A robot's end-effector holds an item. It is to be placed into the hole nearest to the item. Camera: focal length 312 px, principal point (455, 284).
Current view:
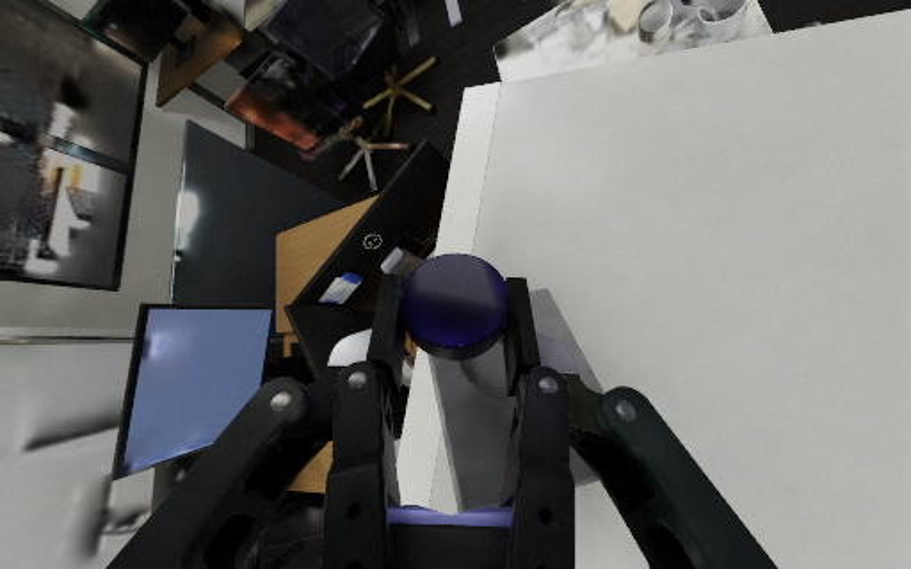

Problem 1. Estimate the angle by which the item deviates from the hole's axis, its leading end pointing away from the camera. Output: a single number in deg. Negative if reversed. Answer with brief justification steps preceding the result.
Leading end at (454, 313)
10 mm back along its center line: (455, 301)
If it were straight, that would be at (455, 298)
The difference has a component of 3.5 px towards the camera
At about 2.1 px/mm, that's 3.5 / 2.1 = 1.7 mm
Its back end leans asin(1.7 / 10) = 10° that way, so its leading end points away from the camera
So: 10
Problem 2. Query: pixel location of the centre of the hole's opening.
(501, 353)
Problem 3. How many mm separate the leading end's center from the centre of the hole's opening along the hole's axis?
33.2 mm
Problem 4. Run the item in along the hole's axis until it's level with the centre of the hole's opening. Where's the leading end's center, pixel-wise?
(452, 351)
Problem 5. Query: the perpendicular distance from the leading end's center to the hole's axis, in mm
24.1
